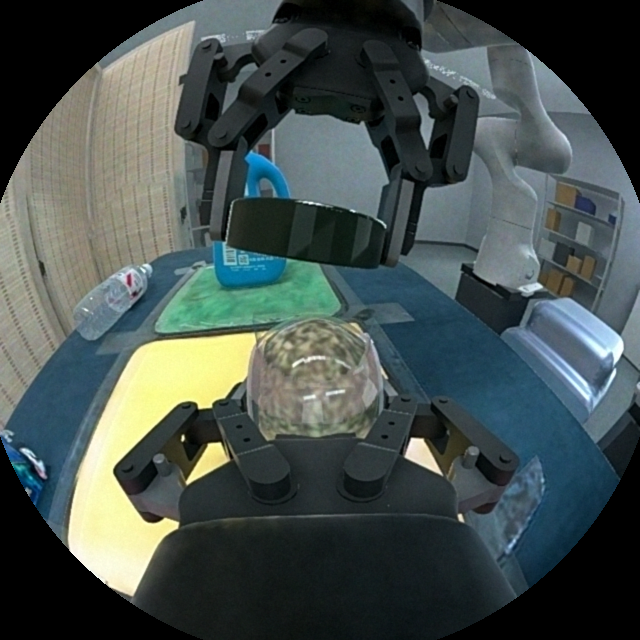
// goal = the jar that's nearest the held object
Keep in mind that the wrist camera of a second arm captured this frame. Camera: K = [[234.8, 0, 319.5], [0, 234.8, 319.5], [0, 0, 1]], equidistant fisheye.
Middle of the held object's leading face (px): (302, 253)
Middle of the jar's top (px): (313, 329)
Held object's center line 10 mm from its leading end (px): (306, 230)
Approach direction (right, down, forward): [0.00, 0.85, 0.53]
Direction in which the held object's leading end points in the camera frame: [-0.17, 0.93, 0.34]

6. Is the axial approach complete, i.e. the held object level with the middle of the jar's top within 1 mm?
No
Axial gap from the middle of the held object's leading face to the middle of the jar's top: 40.6 mm
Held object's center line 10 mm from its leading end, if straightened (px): (302, 230)
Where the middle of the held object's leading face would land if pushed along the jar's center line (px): (305, 332)
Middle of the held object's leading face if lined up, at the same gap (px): (312, 251)

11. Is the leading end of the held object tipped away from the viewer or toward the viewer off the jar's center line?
Toward

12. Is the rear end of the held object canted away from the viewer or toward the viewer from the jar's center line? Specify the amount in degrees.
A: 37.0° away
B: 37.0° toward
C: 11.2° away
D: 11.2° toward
C
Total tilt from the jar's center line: 15.1°
